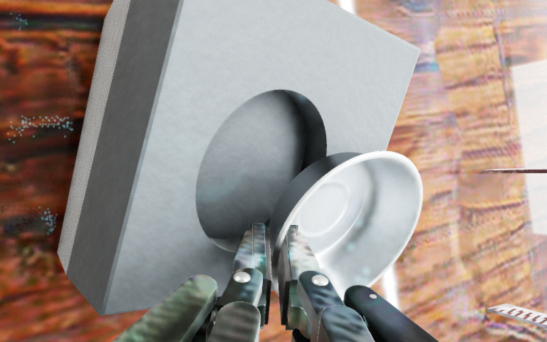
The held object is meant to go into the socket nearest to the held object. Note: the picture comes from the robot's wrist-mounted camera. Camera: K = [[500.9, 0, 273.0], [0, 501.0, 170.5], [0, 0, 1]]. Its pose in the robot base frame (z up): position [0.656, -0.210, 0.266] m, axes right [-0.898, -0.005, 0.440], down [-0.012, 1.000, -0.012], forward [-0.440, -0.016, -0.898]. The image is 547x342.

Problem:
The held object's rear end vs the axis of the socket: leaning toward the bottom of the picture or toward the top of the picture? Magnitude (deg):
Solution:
Down, 11°

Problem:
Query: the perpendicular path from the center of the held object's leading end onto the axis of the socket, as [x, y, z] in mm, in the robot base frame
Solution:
[27.4, -12.3, 14.2]

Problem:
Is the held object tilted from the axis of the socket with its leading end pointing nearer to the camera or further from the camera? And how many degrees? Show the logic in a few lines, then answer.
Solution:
Leading end at (321, 209)
20 mm back along its center line: (350, 234)
If it were straight, that would be at (357, 228)
The difference has a component of 2.3 px nearer to the camera
At about 1.28 px/mm, that's 2.3 / 1.28 = 1.8 mm
Its rear end leans asin(1.8 / 20) = 5° that way, so its leading end points further from the camera
Final answer: Further, 5°

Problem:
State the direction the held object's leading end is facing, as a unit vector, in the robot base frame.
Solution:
[0.15, -0.47, -0.87]

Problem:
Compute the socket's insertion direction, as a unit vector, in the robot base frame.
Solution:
[0.31, -0.34, -0.89]

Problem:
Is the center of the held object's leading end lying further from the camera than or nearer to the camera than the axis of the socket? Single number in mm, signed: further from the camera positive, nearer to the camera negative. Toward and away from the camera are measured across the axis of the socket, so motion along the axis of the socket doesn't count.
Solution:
+33.1

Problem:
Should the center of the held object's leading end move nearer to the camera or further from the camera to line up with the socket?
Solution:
Nearer
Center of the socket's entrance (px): (267, 174)
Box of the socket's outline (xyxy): [195, 89, 326, 252]
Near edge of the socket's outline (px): (209, 143)
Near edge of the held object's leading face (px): (282, 188)
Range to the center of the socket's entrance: 19.9 cm
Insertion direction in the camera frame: [-0.67, -0.33, 0.67]
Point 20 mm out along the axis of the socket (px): (303, 192)
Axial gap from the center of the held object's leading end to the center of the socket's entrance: 7.6 mm
